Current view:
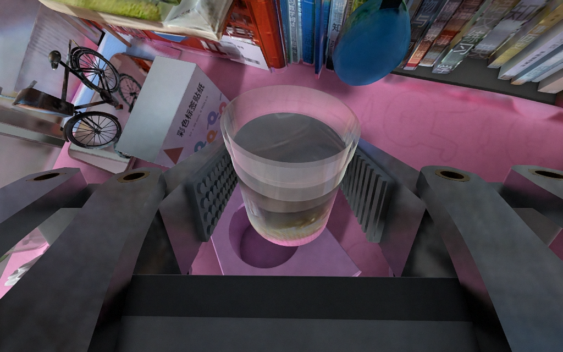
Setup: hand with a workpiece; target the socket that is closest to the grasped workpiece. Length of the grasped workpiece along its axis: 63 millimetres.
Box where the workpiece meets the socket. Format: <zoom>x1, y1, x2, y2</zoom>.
<zoom>190, 40, 460, 310</zoom>
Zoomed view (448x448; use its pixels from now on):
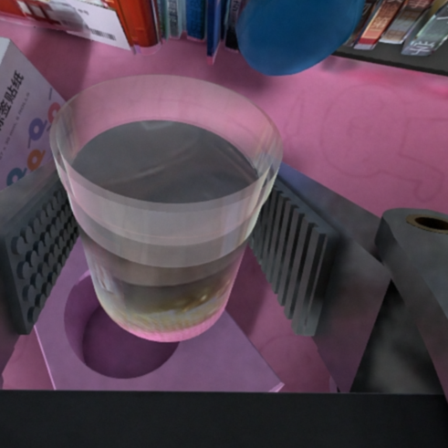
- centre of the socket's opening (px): (123,309)
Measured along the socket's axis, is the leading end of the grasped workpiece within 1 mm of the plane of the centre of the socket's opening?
no
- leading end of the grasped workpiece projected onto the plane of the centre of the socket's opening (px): (162,304)
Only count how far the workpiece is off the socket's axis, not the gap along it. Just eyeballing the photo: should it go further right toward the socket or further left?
It should go further left.
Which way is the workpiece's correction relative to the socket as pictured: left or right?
Left
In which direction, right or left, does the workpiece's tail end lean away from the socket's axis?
right
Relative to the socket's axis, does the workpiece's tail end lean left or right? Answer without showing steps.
right
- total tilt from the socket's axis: 3°
